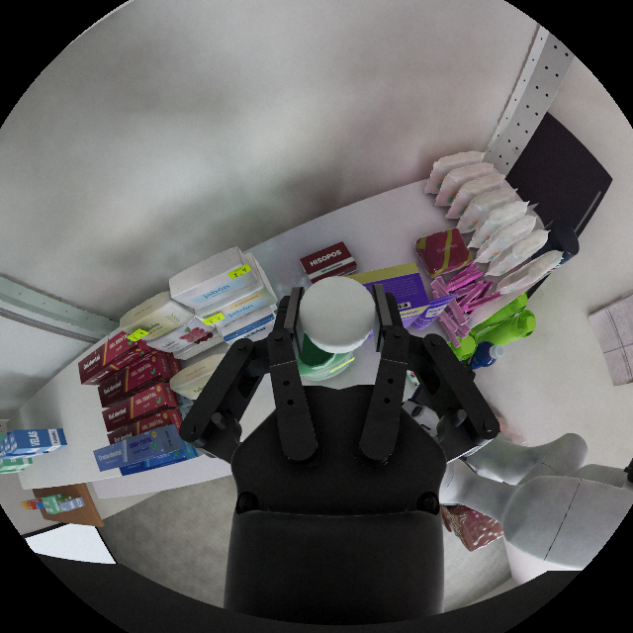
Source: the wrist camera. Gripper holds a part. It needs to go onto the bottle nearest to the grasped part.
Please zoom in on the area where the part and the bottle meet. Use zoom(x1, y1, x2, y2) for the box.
zoom(240, 250, 410, 420)
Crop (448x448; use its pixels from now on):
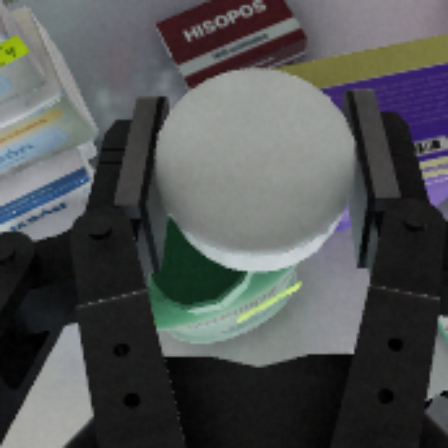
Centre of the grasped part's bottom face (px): (257, 190)
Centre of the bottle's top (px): (189, 246)
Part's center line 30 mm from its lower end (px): (257, 163)
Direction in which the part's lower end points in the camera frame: [0.09, 0.21, 0.97]
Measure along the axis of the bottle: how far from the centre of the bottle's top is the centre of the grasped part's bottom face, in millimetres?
Unclear when looking along the axis: about 11 to 31 mm. A side view would settle it.
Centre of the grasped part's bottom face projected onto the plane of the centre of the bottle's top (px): (258, 211)
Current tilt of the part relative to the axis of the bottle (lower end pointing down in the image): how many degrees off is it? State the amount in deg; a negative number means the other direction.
-1.9
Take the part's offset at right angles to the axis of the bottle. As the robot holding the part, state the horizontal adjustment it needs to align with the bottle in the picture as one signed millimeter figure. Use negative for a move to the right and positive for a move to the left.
+20.0 mm
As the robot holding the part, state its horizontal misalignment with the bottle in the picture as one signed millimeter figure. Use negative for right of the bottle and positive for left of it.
-20.0 mm
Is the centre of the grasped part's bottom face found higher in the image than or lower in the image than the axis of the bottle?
Higher
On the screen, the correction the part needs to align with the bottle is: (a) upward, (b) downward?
(b) downward
